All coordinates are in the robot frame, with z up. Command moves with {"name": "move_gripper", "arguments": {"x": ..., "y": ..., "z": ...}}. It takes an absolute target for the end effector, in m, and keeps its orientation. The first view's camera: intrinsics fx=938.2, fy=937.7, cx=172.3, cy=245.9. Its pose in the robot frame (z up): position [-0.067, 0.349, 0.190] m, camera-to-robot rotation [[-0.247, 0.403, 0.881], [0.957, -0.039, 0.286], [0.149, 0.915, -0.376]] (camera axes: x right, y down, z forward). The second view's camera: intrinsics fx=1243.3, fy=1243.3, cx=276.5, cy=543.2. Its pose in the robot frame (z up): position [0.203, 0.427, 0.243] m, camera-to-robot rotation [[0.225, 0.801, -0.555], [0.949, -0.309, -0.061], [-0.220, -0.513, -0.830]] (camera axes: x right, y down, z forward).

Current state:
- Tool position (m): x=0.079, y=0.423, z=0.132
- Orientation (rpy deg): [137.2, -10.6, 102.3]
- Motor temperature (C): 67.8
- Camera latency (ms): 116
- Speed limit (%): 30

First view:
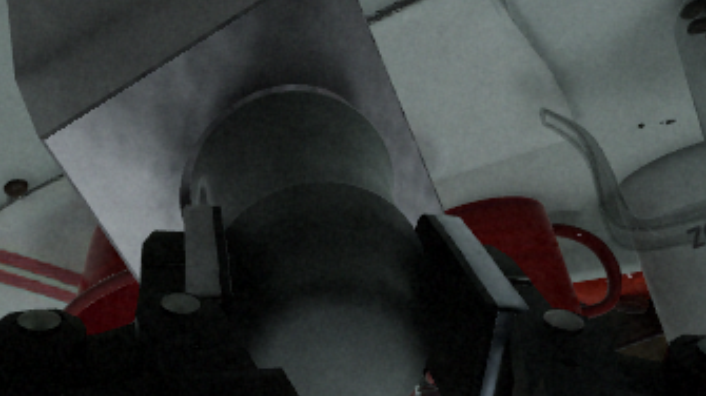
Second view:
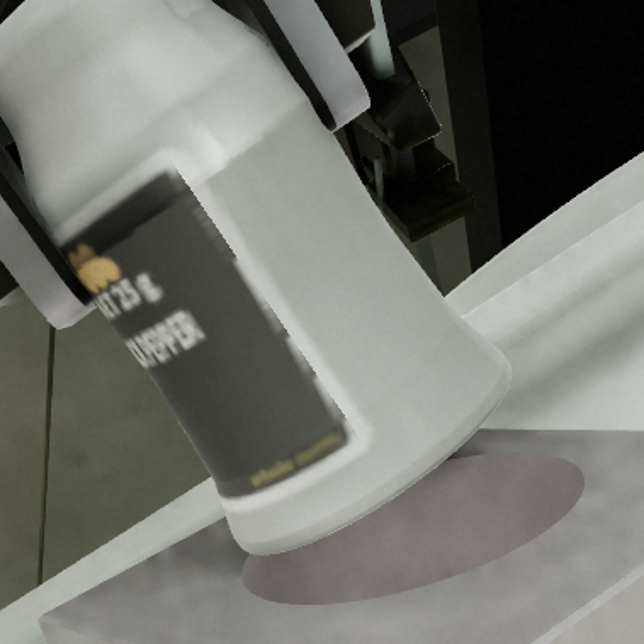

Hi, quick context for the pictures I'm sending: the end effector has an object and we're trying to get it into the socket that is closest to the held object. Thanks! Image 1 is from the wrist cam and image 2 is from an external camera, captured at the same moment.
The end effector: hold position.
{"name": "move_gripper", "arguments": {"x": 0.079, "y": 0.423, "z": 0.132}}
